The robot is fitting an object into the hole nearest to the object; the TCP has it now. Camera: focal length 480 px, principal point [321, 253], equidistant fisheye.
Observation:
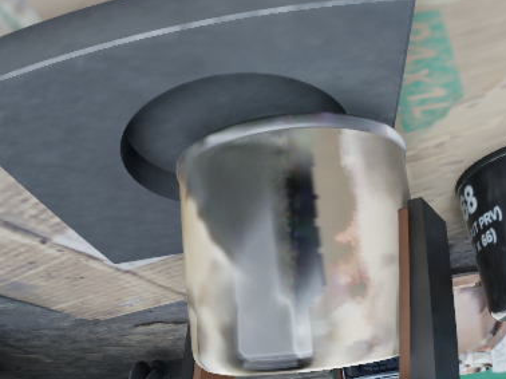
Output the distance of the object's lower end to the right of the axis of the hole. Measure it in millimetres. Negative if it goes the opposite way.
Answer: 16.0
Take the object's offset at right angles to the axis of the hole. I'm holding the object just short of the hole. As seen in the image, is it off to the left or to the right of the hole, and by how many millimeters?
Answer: To the right, 16.0 mm
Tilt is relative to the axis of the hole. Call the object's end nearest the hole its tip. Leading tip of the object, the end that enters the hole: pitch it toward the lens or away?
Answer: Away
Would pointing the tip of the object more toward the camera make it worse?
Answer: Yes
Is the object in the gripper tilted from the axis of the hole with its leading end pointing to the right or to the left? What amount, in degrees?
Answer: right, 1 degree
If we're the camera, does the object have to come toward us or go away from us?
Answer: away from us
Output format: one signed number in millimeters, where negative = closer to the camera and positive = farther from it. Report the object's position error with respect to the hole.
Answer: -4.2
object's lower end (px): [290, 157]
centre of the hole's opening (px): [237, 152]
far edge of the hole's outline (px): [247, 204]
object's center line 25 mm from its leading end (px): [299, 239]
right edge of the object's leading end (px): [399, 149]
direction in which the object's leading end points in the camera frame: [-0.11, -0.98, 0.15]
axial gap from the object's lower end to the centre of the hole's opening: 6.7 mm
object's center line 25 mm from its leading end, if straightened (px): [301, 233]
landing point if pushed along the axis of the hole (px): [288, 138]
